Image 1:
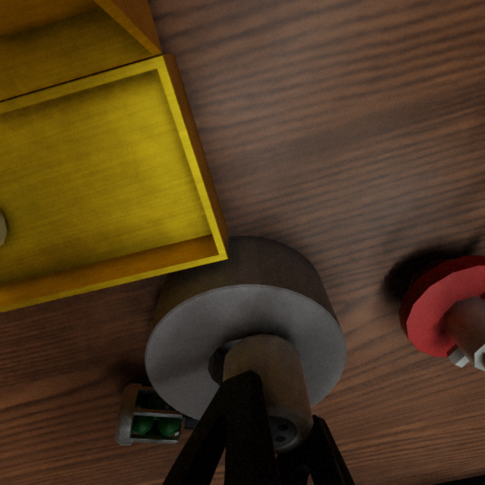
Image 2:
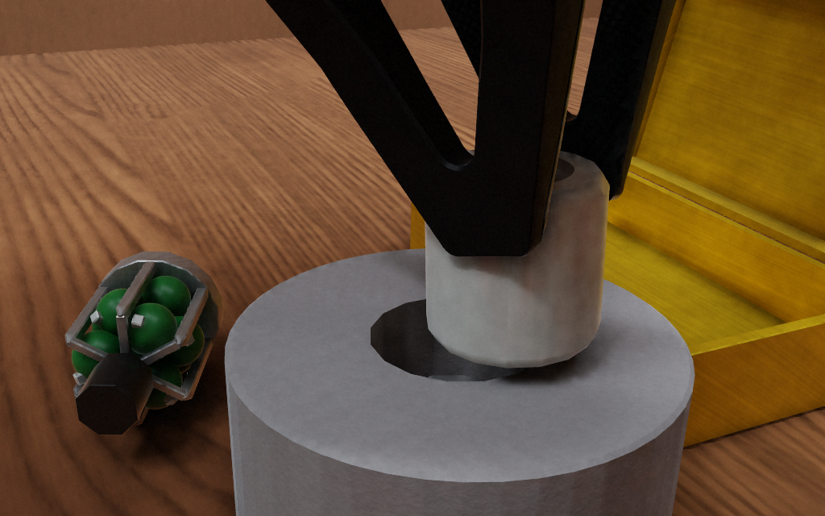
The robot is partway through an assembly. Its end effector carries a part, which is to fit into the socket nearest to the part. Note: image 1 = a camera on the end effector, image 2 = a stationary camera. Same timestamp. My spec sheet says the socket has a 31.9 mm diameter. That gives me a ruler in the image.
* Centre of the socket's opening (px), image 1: (246, 366)
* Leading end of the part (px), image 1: (262, 358)
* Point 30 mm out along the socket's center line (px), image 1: (251, 436)
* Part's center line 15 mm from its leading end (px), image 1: (264, 392)
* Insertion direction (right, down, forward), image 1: [-0.04, -0.49, 0.87]
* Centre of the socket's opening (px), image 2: (457, 335)
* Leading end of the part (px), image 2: (511, 330)
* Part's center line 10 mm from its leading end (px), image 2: (513, 279)
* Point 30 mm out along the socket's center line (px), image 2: (464, 179)
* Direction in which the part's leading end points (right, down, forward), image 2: [0.02, 0.92, 0.38]
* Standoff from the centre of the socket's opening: 3.5 mm
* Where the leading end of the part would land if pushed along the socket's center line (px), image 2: (510, 348)
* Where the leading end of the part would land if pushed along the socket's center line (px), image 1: (261, 351)
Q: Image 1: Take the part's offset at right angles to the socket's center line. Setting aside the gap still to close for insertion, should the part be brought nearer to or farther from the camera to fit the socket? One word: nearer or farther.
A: farther
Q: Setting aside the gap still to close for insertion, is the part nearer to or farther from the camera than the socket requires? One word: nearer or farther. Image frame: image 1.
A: nearer
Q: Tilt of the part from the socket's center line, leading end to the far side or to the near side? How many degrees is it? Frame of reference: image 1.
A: Near side, 2 degrees
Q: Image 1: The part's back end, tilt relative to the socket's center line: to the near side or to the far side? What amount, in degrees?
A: Far side, 2 degrees
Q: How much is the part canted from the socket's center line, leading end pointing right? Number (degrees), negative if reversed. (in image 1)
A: 2
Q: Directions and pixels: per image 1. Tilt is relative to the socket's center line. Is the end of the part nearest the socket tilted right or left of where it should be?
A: right
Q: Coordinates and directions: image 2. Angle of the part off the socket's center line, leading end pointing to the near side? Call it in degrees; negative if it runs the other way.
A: 1
